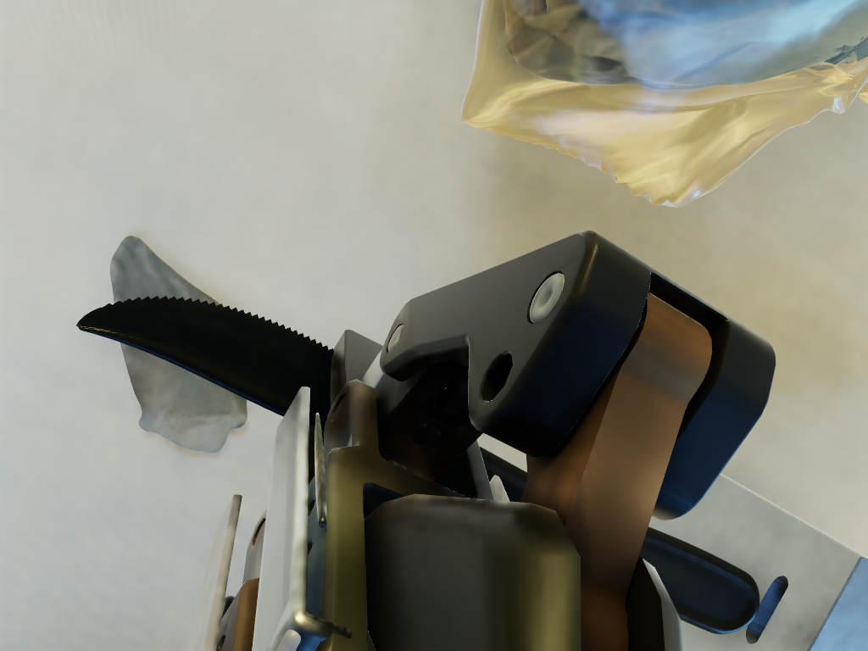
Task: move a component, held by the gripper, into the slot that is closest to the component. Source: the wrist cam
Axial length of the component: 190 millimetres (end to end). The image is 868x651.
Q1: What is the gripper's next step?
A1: Move the component 2.7 mm up in the image and 4.9 mm away from the camera. Then guide it straight in.
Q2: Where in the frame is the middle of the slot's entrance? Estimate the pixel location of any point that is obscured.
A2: [765, 609]
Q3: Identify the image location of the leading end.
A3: [753, 613]
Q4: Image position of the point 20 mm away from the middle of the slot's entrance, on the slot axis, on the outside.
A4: [714, 584]
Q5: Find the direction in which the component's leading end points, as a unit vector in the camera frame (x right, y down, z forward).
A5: [0.85, 0.46, 0.25]
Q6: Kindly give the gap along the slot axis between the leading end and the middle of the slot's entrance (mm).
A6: 8.3 mm
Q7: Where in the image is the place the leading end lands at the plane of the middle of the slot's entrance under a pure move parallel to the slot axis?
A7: [775, 624]
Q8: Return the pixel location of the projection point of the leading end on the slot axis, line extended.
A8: [744, 598]
